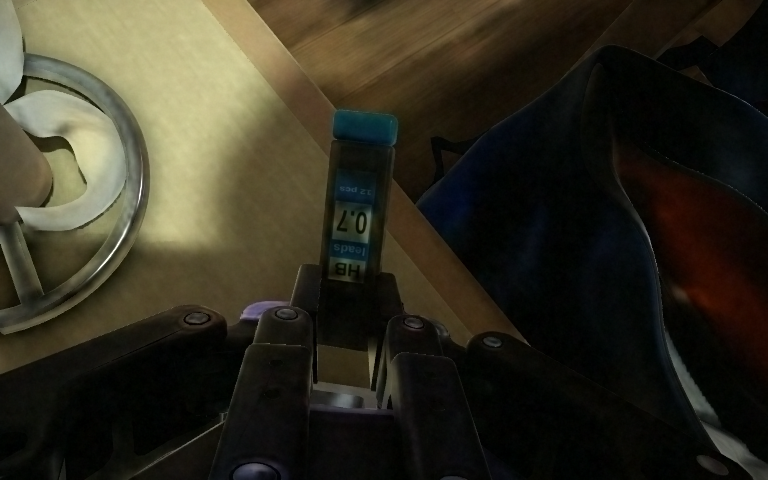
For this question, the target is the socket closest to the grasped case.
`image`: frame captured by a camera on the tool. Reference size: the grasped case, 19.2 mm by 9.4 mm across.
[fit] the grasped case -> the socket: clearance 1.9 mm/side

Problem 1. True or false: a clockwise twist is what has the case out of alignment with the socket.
True

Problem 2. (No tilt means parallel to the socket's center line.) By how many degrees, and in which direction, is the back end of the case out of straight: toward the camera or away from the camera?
2°, toward the camera

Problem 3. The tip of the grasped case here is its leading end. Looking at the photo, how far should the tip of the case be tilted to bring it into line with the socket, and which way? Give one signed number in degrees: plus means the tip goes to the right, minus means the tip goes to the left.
-5°

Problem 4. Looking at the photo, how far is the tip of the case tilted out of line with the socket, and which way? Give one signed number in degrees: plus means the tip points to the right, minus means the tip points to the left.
5°

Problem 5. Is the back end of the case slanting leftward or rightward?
It slants leftward.

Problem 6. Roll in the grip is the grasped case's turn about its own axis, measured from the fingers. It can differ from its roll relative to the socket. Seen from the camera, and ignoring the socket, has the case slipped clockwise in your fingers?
Yes
